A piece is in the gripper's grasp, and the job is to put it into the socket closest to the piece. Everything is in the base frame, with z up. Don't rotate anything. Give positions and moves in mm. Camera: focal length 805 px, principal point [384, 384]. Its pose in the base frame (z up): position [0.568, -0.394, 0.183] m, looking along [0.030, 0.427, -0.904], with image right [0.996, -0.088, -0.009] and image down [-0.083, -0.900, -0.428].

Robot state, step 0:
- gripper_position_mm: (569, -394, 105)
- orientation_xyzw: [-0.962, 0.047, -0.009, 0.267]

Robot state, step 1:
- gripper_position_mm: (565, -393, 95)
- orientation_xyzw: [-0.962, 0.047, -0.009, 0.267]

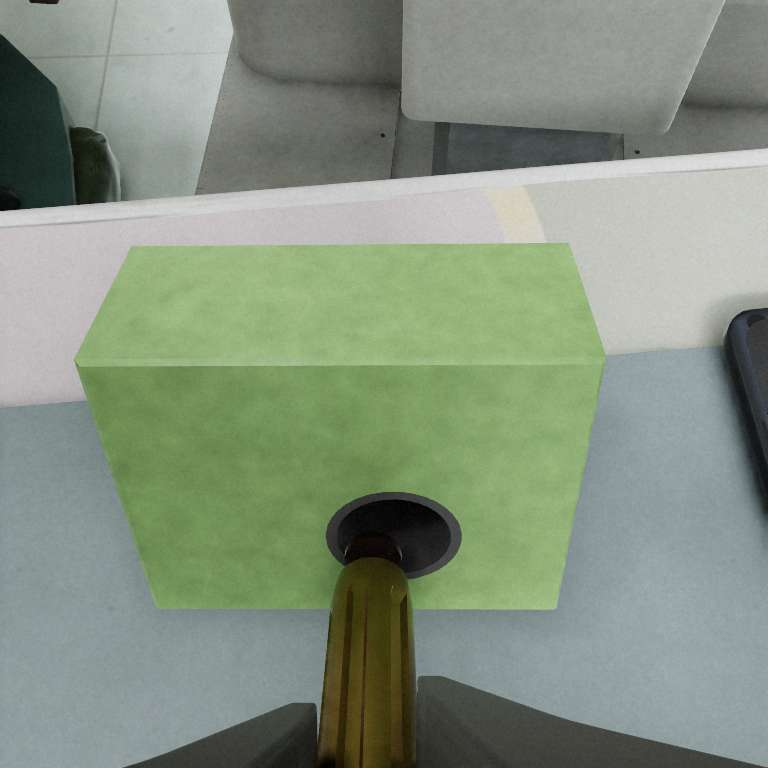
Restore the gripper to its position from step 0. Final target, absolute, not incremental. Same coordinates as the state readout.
(569, -394, 105)
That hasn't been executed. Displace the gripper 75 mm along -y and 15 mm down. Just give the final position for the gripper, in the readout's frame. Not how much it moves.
(565, -468, 80)
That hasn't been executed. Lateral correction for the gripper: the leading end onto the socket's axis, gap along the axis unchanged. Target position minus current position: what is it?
(3, 0, 2)
